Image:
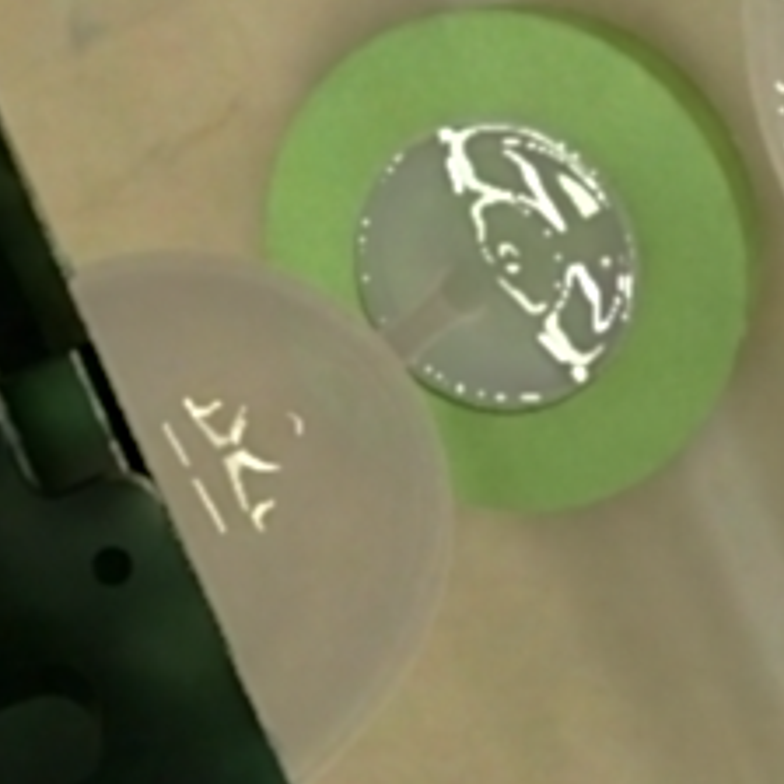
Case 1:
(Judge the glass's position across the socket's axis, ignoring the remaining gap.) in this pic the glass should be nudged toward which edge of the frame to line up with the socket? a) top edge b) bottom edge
b

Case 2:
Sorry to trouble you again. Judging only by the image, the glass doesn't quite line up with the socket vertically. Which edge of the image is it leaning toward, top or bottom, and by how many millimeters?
Top, 5.7 mm

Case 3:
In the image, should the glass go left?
Yes

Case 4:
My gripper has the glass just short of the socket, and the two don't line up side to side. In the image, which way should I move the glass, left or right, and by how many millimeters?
Left, 4.0 mm
